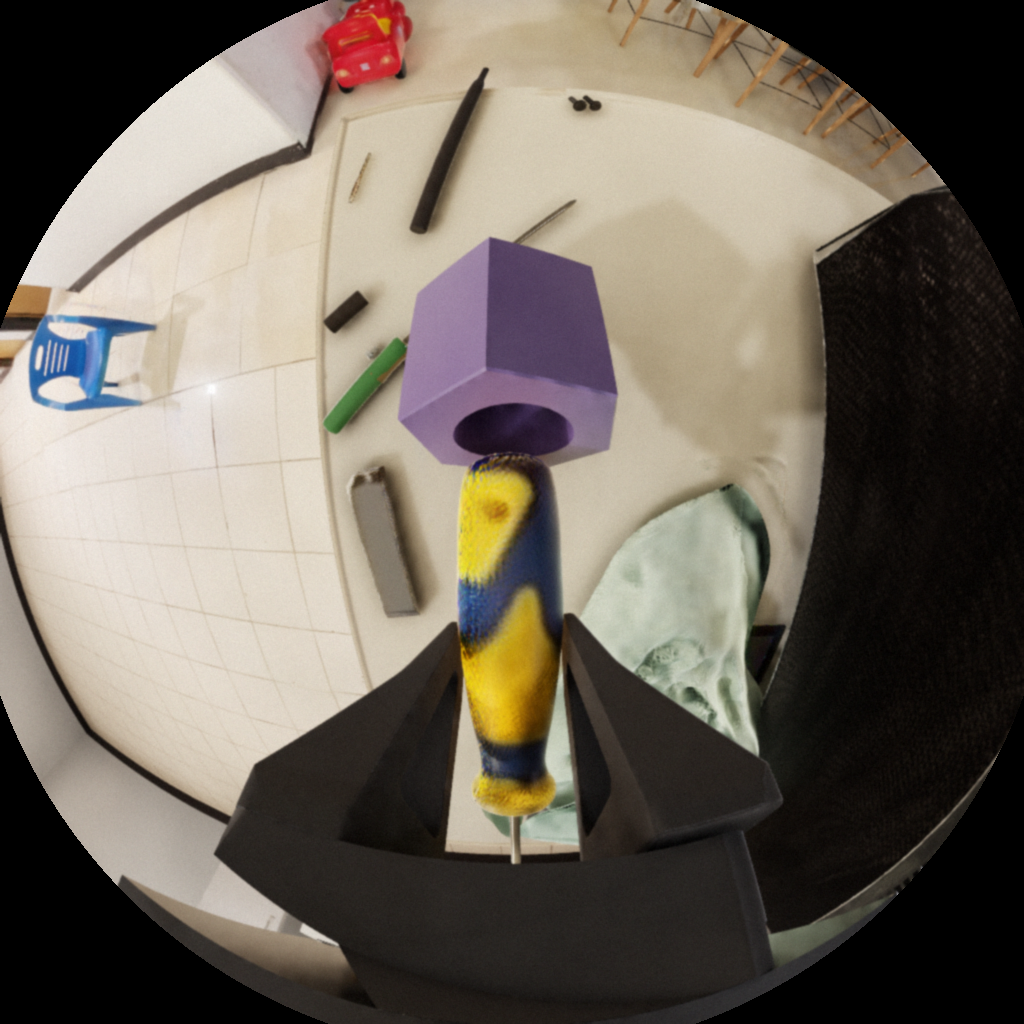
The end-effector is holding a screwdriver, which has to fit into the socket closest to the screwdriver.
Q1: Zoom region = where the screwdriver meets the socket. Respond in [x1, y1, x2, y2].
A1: [200, 270, 790, 860]
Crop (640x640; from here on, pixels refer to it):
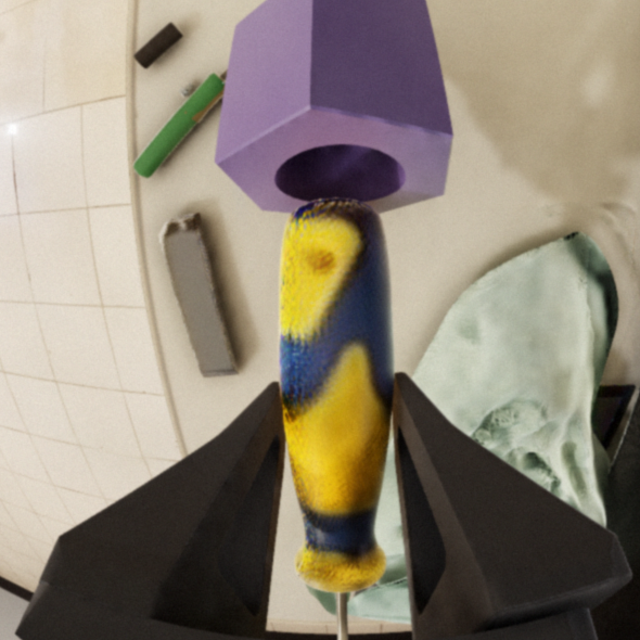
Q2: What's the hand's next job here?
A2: Swing the screwdriver's rear end 4 degrees towards the camera, pivoting on its leading end. Shift the screwdriver 1.8 mm right and 14.9 mm towards the camera. Then push it straight in.
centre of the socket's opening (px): (340, 179)
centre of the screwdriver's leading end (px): (333, 206)
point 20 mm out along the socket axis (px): (342, 257)
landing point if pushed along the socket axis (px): (333, 202)
